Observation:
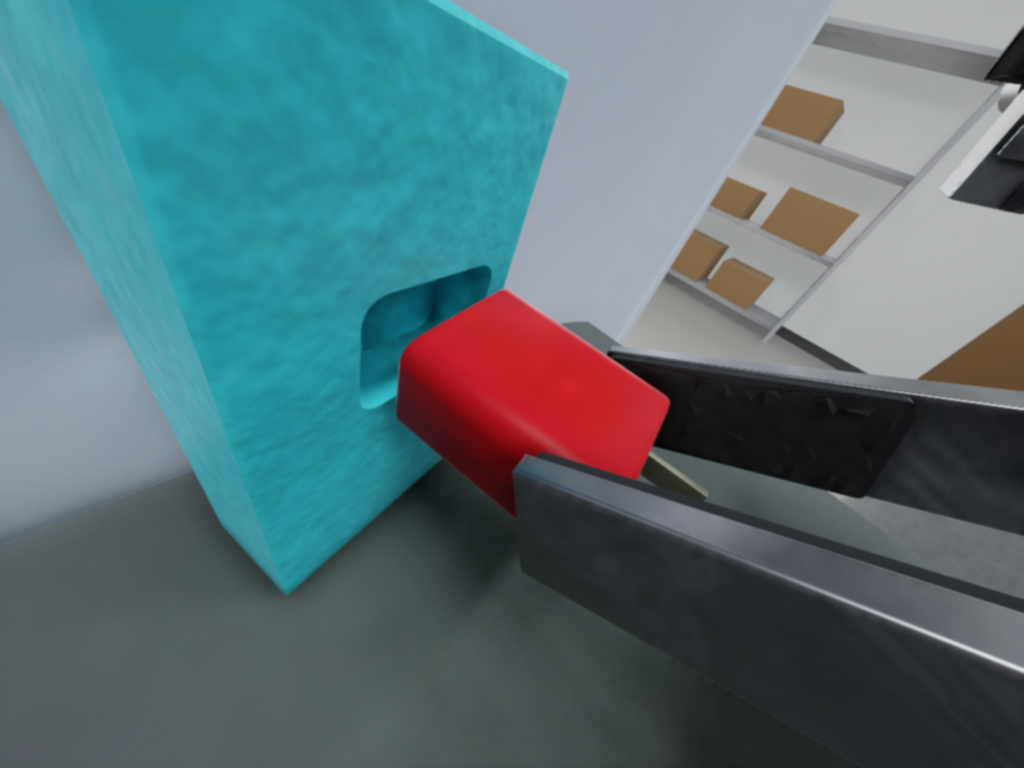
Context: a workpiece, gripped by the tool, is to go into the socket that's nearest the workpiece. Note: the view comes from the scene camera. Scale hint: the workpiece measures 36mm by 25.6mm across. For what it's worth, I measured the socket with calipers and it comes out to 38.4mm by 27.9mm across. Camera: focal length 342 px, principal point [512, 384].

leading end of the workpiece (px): [452, 349]
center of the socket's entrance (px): [432, 334]
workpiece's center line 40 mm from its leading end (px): [594, 456]
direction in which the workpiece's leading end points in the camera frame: [-0.79, -0.59, 0.20]
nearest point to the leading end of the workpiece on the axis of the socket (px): [445, 343]
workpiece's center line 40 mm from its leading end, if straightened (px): [599, 450]
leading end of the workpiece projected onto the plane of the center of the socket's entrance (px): [439, 340]

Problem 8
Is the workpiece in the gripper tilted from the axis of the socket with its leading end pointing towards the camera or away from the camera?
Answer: towards

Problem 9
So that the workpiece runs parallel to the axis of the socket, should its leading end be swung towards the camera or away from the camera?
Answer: away

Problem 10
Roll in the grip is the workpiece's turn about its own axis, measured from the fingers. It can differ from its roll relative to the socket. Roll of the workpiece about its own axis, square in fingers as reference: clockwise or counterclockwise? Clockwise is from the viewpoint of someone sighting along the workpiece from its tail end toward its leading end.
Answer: counterclockwise

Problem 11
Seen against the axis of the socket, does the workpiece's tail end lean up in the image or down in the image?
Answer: down

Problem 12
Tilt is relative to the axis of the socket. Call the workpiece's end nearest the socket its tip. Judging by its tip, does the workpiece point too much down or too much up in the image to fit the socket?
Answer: up

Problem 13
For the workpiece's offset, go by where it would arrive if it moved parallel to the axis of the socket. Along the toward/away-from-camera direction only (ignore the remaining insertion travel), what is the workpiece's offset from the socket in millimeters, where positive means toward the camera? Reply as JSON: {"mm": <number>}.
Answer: {"mm": -4.4}

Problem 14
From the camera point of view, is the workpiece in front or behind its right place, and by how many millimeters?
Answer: Behind, 4.4 mm

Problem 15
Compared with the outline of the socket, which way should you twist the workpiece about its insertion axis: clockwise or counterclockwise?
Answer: Twist it clockwise.

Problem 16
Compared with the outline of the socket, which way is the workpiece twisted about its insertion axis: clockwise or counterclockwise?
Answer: It's twisted counterclockwise.
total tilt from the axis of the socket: 4 degrees
